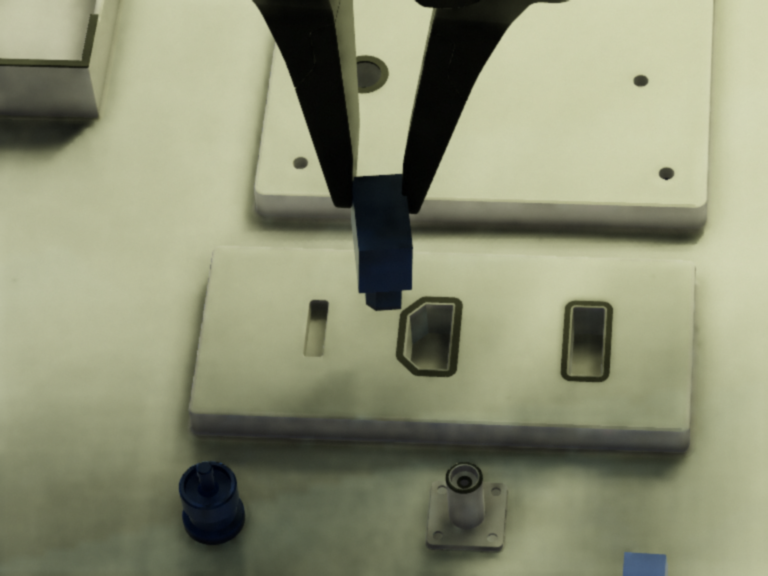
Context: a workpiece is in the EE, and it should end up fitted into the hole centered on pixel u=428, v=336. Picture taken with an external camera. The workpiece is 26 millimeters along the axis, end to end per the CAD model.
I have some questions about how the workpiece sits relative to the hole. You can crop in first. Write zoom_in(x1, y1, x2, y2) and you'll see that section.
zoom_in(250, 170, 480, 400)
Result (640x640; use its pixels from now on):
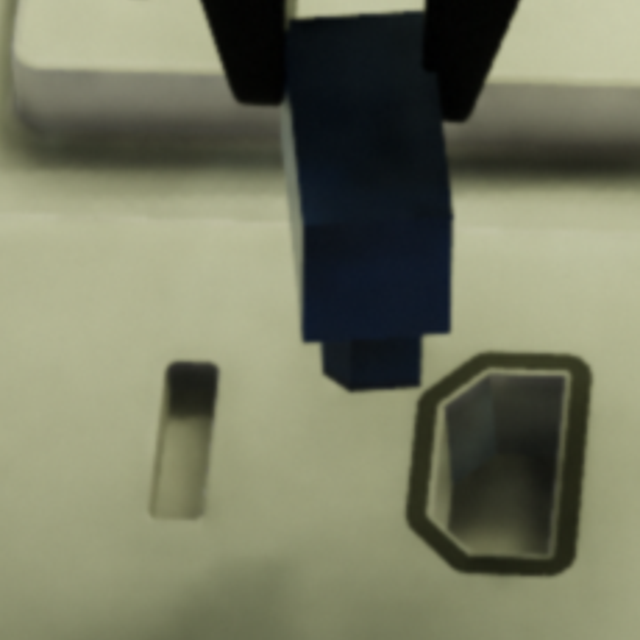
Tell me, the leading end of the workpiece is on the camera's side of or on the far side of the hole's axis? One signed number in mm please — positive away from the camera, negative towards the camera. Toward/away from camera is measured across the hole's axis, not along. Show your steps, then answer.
Lower end at [364, 309], hole at [497, 462]
Gap along the axis ≈ 20.7 mm
Pushed straight in, it lands at [380, 456]
Its miss has a component of 17.4 px away from the camera
Scale that way ≈ 9.54 px/mm
Offset = 17.4 / 9.54 = 1.8 mm
=> 1.8
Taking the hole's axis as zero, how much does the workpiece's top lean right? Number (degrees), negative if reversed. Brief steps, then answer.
Lower end at [364, 309]
20 mm back along its center line: [366, 163]
If it were straight, that would be at [348, 162]
The difference has a component of 17.3 px right
At about 12.34 px/mm, that's 17.3 / 12.34 = 1.4 mm
Its top leans asin(1.4 / 20) = 4° that way, so its lower end points left
=> 4
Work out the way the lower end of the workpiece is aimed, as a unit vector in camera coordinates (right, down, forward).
[-0.01, 0.59, 0.81]
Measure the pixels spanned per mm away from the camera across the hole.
9.6
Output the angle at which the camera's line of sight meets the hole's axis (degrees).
36
